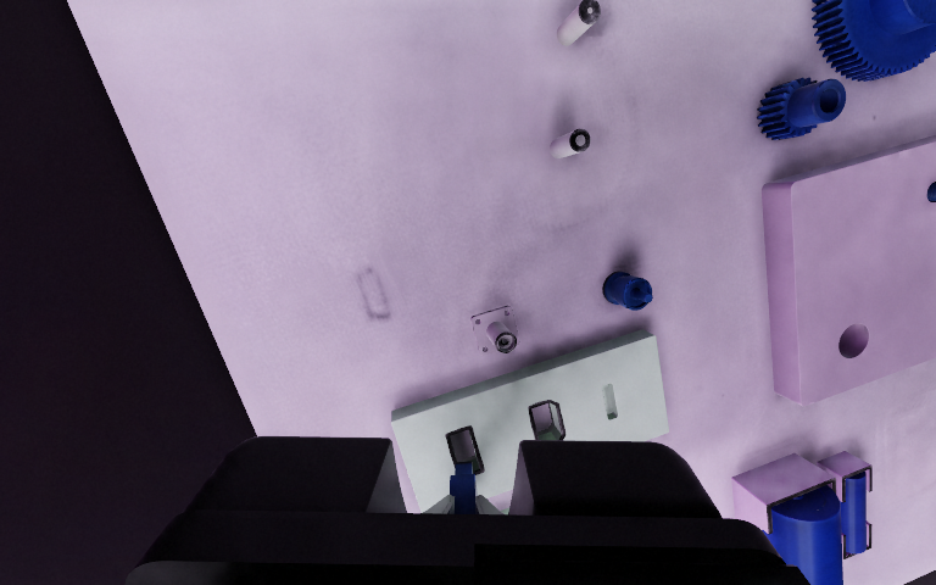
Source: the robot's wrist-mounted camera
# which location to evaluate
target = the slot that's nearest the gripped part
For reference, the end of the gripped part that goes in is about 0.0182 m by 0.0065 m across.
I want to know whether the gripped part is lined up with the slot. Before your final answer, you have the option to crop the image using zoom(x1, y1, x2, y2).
zoom(370, 410, 520, 560)
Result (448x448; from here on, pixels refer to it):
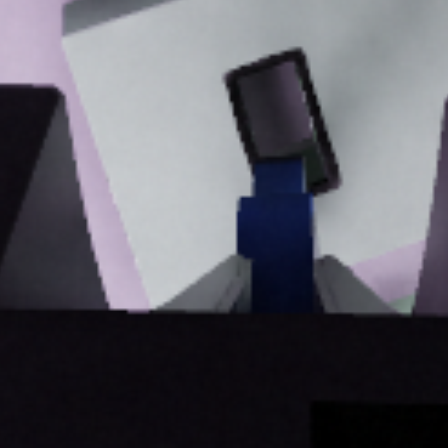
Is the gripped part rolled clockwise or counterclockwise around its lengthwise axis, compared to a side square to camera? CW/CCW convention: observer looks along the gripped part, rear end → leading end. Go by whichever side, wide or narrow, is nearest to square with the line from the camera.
counterclockwise
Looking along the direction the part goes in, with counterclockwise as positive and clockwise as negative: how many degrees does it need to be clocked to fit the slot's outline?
8°
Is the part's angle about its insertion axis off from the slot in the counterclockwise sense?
No.
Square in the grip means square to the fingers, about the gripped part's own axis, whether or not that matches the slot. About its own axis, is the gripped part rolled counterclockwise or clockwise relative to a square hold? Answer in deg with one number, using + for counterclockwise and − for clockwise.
7
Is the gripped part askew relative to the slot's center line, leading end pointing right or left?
right
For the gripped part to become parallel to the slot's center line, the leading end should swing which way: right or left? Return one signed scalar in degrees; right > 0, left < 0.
-12
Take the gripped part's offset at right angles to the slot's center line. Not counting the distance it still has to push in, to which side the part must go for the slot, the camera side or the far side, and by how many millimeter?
To the camera side, 8.5 mm.
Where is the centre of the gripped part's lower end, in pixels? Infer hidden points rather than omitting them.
(285, 212)
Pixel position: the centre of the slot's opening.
(283, 131)
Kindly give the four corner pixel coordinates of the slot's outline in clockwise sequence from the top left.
(234, 79), (294, 58), (329, 181), (271, 202)
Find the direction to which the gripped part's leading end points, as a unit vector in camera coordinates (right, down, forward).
[0.02, -0.28, 0.96]
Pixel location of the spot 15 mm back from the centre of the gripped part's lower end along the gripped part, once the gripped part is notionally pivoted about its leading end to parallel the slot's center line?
(307, 292)
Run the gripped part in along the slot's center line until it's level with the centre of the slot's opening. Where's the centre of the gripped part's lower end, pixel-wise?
(279, 188)
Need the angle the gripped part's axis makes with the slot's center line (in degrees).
13°
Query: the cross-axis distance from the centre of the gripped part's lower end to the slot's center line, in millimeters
8.9 mm
